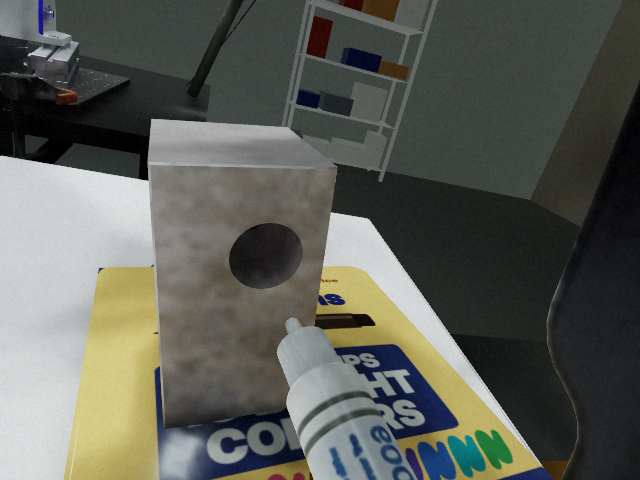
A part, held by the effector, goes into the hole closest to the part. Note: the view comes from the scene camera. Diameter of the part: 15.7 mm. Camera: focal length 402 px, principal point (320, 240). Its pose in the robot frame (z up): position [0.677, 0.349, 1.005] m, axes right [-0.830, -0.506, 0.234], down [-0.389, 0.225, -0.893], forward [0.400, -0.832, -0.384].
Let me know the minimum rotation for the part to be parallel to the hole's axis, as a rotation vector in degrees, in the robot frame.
[5, 6, -6]

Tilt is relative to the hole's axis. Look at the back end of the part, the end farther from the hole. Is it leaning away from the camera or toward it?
Away

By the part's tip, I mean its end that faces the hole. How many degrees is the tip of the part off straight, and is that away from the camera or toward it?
9°, toward the camera

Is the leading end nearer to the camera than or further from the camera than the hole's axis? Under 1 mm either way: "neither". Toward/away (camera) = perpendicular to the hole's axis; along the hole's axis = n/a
Further

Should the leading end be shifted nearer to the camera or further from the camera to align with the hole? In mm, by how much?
Nearer, 3.3 mm

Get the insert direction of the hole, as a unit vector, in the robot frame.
[0.78, -0.63, 0.00]

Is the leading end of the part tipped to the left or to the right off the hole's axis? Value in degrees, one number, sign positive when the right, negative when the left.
-1

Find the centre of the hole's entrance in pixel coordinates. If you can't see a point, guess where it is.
(266, 257)

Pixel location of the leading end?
(290, 319)

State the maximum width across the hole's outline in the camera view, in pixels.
75 px

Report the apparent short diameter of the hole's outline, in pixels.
63 px

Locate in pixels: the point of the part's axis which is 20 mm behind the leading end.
(322, 390)

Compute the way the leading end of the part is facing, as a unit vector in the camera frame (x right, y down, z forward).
[-0.38, -0.56, 0.73]

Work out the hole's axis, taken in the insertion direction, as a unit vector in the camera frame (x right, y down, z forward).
[-0.33, -0.44, 0.83]

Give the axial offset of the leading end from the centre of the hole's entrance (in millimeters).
24.7 mm

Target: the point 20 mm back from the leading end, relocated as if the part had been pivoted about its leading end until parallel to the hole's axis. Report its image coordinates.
(317, 381)

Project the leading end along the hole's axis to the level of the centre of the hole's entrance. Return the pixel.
(267, 267)
